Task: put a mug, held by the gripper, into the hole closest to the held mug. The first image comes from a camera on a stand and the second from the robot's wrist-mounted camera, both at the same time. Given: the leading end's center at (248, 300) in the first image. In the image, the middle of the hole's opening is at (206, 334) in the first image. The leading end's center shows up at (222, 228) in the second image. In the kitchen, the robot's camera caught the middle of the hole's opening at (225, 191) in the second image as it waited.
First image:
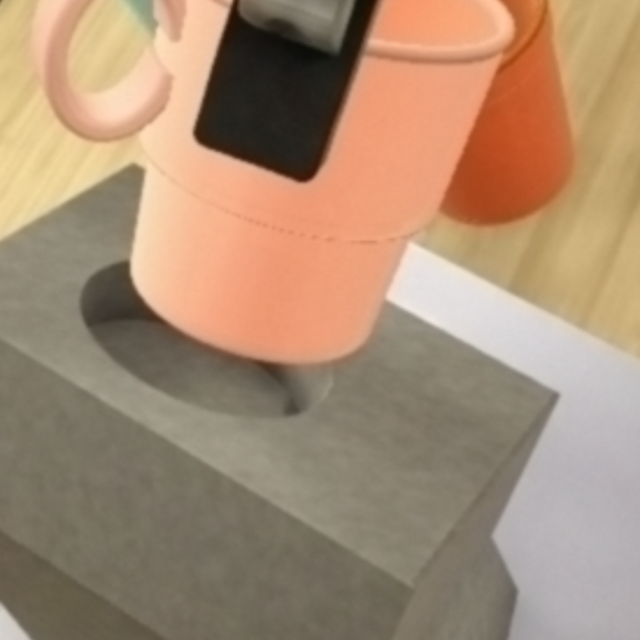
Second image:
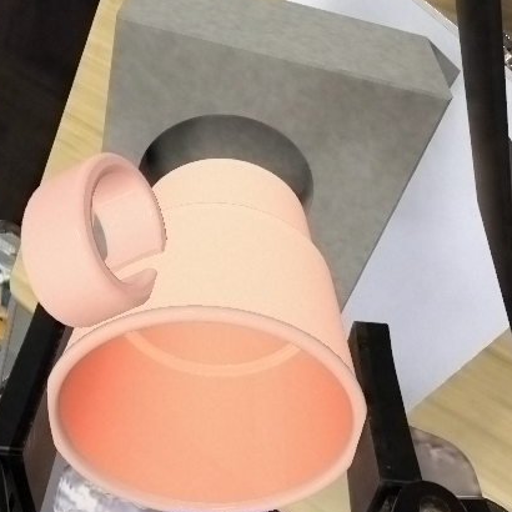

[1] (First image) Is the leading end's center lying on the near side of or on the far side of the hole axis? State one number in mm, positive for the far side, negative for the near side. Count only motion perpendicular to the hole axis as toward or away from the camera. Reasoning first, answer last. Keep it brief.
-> The first image: leading end at (248, 300), hole at (206, 334)
The second image: leading end at (222, 228), hole at (225, 191)
Let g be the gap along the axis, d the offset away from the first image's camera, and s the offset to the right in the first image
s ≈ 5.1 mm
In the first image it looks 8.8 mm out along the axis: 0.86 g + 0.5 d = 8.8
In the second image it looks 0.7 mm across the axis (right is positive): 0.99 d + 0.16 s = 0.7
Solving: g = 10.3 mm, d = -0.1 mm
=> -0.1
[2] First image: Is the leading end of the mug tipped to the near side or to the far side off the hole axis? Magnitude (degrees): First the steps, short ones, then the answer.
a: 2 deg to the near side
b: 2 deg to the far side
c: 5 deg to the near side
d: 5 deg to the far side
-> If it were straight, the mug would be seen about 61° from end-on
It's seen about 63° from end-on
Its back end leans 63 - 61 = 2° to the far side, so its leading end points to the near side
=> a
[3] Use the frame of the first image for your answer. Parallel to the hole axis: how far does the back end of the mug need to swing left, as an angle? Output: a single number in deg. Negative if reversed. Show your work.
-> Leading end at (248, 300)
20 mm back along its center line: (275, 208)
If it were straight, that would be at (282, 212)
The difference has a component of 8.4 px left
At about 5.43 px/mm, that's 8.4 / 5.43 = 1.5 mm
Its back end leans asin(1.5 / 20) = 4° that way, so its leading end points right
=> -4
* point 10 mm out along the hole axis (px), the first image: (222, 291)
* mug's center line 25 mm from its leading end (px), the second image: (217, 287)
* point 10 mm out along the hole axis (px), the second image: (222, 213)
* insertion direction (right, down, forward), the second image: [0.05, -0.63, 0.78]
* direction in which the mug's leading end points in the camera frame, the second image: [0.03, -0.57, 0.82]
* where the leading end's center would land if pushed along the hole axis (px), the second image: (225, 205)
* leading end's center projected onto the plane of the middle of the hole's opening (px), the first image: (231, 344)
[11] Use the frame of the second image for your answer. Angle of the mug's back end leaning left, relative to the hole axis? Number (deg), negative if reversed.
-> -1
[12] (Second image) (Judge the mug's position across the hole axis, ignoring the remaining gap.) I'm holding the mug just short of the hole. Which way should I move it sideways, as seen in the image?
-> Left.
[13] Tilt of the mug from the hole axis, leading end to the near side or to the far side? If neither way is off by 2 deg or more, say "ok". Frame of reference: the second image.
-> far side
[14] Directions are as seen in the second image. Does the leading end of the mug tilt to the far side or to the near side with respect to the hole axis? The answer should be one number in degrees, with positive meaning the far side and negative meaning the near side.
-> +5
